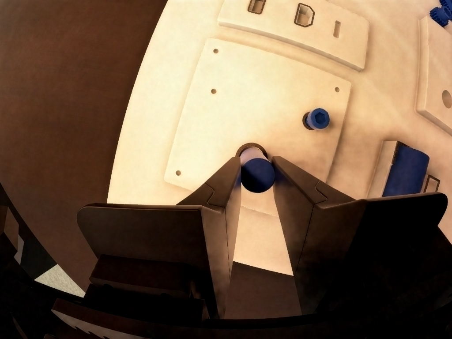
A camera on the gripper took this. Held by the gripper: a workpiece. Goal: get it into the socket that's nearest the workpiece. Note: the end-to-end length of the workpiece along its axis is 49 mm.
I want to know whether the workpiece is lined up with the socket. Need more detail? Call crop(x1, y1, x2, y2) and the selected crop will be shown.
crop(200, 120, 300, 220)
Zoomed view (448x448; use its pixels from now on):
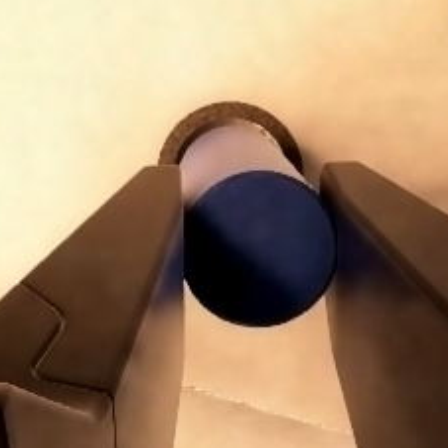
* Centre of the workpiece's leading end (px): (232, 179)
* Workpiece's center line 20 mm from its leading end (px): (241, 202)
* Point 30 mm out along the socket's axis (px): (239, 191)
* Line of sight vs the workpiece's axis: 9°
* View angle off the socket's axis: 4°
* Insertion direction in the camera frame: [0.08, -0.11, 0.99]
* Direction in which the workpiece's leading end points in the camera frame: [0.05, -0.18, 0.98]

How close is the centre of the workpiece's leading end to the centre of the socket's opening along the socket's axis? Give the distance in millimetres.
Hard to tell when looking along the axis: probably 0 to 11 mm. A side view would settle it.
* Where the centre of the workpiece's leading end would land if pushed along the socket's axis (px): (231, 178)
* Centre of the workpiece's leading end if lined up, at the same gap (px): (231, 176)

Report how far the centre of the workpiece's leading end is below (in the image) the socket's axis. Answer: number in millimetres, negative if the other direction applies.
0.4

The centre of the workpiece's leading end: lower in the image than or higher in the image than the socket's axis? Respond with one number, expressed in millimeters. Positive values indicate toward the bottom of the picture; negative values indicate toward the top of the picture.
0.4

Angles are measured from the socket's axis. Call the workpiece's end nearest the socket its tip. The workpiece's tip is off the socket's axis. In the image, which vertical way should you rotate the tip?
Down

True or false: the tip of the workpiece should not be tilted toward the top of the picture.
True

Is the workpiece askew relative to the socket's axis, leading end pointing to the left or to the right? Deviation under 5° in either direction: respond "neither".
neither

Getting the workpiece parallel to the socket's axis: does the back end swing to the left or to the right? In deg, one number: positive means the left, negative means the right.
1
